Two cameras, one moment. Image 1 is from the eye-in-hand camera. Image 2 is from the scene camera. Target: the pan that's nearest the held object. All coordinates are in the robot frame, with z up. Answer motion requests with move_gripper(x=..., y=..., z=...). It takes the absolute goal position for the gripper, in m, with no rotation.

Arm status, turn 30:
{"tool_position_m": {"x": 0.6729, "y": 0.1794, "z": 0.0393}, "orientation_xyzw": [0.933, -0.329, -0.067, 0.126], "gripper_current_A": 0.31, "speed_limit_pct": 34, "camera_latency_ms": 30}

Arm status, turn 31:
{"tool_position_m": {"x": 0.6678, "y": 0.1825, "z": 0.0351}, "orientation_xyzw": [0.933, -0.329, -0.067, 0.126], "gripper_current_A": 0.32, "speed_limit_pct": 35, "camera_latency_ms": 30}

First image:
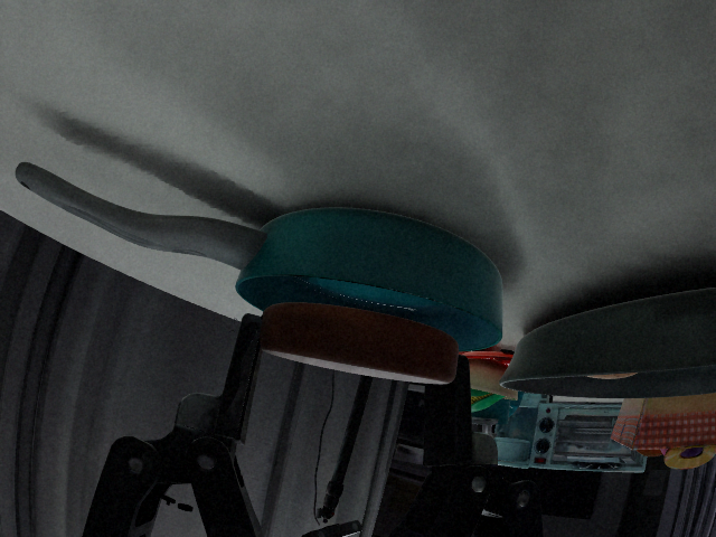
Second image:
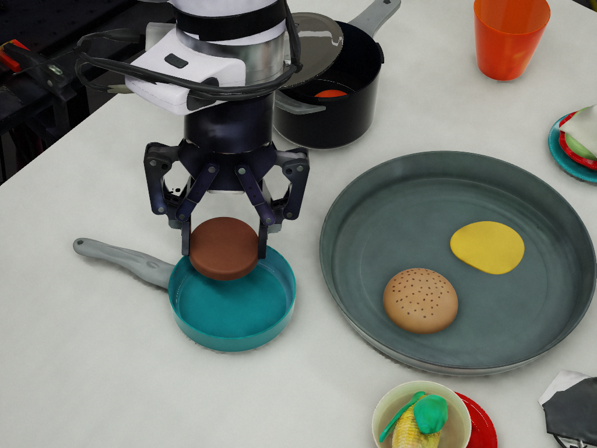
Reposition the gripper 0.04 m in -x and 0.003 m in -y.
move_gripper(x=0.6278, y=0.1795, z=0.0351)
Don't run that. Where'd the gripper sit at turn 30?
{"x": 0.6729, "y": 0.1794, "z": 0.0393}
